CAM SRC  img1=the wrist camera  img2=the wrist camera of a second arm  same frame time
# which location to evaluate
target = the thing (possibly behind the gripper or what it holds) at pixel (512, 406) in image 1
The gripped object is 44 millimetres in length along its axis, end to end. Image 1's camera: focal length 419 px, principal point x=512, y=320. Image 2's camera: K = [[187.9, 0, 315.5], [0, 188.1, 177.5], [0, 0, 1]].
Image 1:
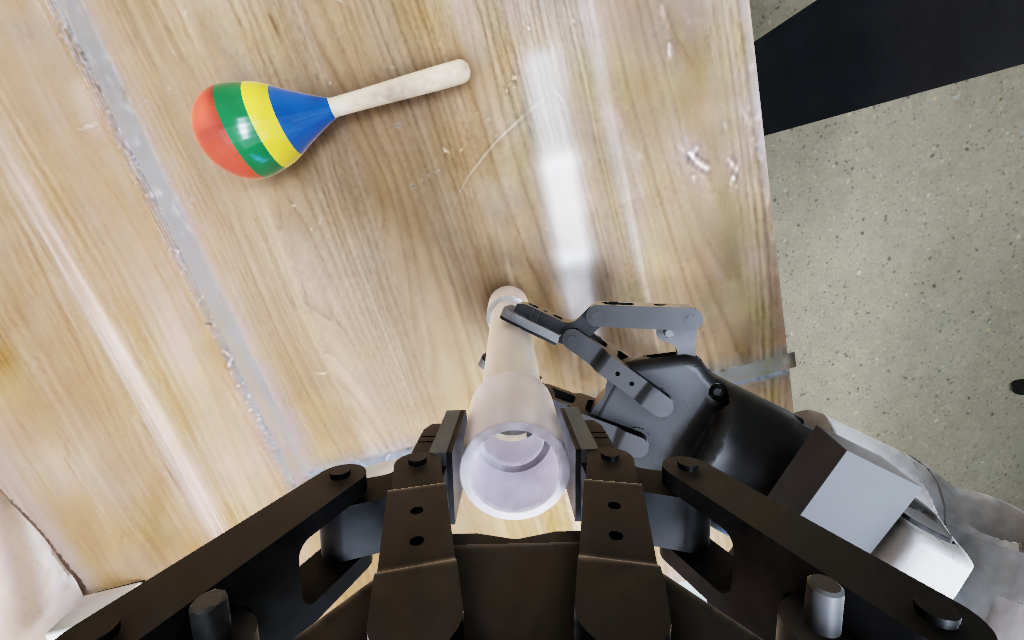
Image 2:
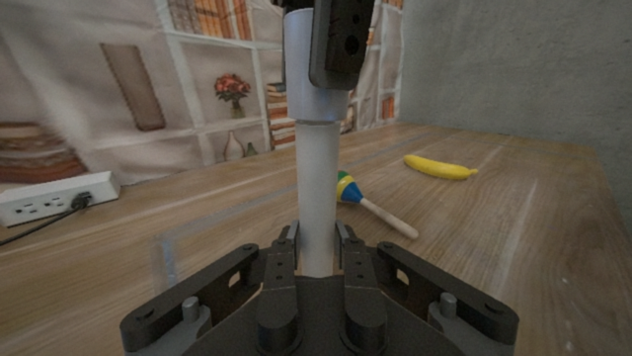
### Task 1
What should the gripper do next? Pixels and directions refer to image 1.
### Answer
It's lined up and straight, so slide it straight on.
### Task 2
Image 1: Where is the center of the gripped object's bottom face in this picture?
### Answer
x=511, y=409
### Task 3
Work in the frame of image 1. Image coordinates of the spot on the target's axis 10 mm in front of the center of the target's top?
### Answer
x=512, y=418
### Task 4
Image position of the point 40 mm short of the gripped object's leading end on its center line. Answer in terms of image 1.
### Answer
x=514, y=465
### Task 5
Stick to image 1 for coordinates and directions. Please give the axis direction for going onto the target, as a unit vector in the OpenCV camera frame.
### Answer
[-0.02, -0.26, 0.97]
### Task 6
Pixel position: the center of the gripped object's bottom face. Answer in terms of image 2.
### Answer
x=317, y=116
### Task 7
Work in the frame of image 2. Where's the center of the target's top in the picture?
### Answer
x=317, y=120
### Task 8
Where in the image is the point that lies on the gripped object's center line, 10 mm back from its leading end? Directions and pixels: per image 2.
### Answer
x=317, y=97
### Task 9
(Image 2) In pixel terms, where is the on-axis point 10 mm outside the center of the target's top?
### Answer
x=317, y=102
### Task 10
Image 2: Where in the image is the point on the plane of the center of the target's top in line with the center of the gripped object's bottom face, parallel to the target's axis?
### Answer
x=317, y=120
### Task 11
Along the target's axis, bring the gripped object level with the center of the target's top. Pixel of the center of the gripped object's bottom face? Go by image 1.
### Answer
x=511, y=407
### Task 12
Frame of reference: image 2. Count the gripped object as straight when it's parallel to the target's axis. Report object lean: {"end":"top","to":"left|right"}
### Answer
{"end":"top","to":"right"}
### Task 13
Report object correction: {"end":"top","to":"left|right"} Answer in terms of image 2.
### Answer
{"end":"top","to":"left"}
